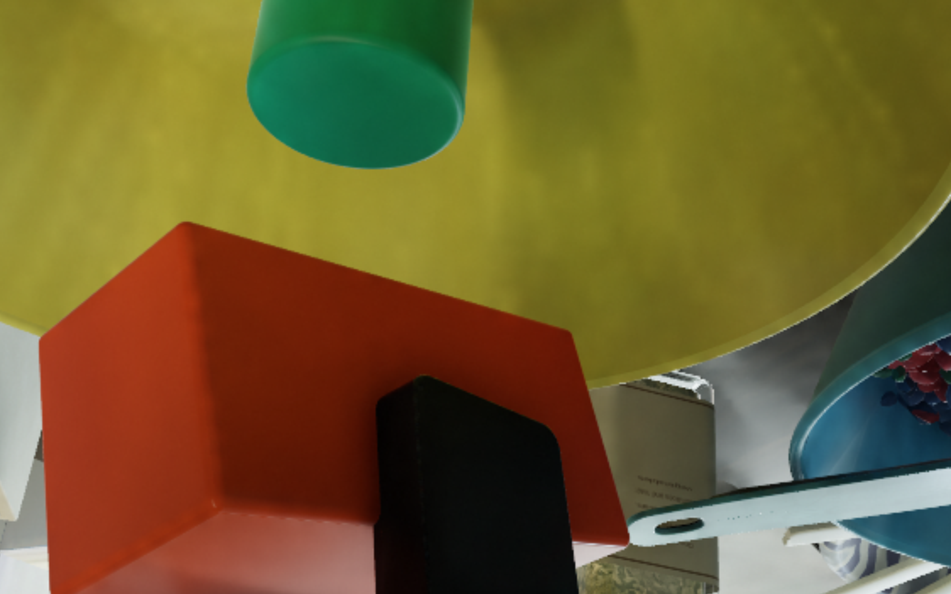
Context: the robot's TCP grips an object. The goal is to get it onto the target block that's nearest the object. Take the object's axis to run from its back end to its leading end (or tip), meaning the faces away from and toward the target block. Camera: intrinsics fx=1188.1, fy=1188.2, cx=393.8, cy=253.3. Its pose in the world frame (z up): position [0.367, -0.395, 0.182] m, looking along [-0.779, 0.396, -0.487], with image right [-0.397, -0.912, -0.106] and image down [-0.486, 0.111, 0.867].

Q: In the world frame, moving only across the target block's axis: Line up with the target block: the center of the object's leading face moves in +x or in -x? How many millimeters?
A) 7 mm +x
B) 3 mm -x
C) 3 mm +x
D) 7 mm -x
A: C
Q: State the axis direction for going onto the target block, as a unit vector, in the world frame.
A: [0.00, 0.00, -1.00]
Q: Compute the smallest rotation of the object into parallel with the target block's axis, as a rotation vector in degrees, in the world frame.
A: [-15, 7, 0]
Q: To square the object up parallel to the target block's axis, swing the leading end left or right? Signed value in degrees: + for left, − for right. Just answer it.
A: -16
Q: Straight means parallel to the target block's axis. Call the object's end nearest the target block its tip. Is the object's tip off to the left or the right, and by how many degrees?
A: The left, 16°
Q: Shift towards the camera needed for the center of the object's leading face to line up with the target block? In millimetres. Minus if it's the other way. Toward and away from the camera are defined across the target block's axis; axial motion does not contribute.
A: 4
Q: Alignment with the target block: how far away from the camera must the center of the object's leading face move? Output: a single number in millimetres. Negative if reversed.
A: -4
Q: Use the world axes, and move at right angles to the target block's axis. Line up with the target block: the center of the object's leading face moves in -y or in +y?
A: -y
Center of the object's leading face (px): (324, 328)
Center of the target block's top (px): (353, 110)
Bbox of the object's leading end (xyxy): [33, 210, 572, 407]
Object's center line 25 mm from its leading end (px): (357, 533)
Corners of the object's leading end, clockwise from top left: (33, 336), (181, 210), (572, 322), (419, 407)
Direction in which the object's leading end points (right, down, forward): [-0.17, -0.86, 0.48]
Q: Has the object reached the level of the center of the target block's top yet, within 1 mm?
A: No
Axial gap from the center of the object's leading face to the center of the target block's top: 29 mm
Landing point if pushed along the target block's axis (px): (354, 127)
